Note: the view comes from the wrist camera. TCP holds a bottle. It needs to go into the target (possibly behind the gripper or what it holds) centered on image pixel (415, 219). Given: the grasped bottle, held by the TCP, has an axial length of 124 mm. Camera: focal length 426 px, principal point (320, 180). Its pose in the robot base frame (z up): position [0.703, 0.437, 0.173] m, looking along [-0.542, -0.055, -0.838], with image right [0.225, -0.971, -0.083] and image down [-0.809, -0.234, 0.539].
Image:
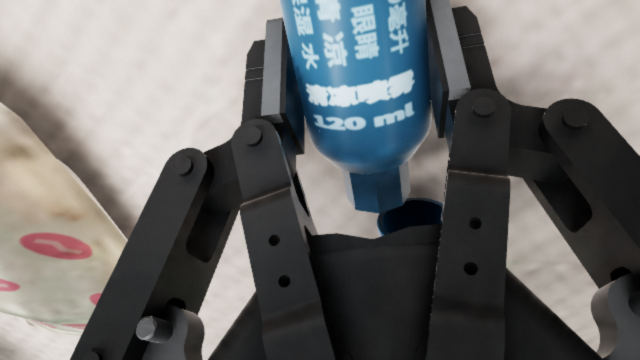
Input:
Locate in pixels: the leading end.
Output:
(378, 194)
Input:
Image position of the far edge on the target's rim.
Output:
(413, 200)
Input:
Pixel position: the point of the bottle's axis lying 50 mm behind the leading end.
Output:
(359, 56)
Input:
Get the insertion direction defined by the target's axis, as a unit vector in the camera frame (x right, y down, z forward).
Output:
[0.16, 0.84, 0.52]
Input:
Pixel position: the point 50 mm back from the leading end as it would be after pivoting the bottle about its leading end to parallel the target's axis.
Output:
(363, 55)
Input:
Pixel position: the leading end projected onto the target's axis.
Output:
(414, 194)
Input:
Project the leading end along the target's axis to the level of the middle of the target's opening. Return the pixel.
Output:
(381, 219)
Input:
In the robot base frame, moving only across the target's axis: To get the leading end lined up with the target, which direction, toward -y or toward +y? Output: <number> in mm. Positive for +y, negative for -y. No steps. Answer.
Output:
-11.5
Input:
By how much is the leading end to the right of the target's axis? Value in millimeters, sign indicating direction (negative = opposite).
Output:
-12.4
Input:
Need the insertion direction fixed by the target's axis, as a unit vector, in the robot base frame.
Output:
[-0.93, -0.38, 0.00]
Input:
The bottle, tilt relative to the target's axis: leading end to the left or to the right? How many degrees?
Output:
Right, 1 deg
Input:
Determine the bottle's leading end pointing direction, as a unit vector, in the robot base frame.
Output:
[-0.92, -0.40, 0.00]
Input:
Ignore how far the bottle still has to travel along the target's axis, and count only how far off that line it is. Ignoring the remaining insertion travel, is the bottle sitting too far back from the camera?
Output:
Yes.
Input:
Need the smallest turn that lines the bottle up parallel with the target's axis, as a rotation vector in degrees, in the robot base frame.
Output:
[0, 0, -1]
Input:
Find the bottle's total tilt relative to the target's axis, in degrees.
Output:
1 deg
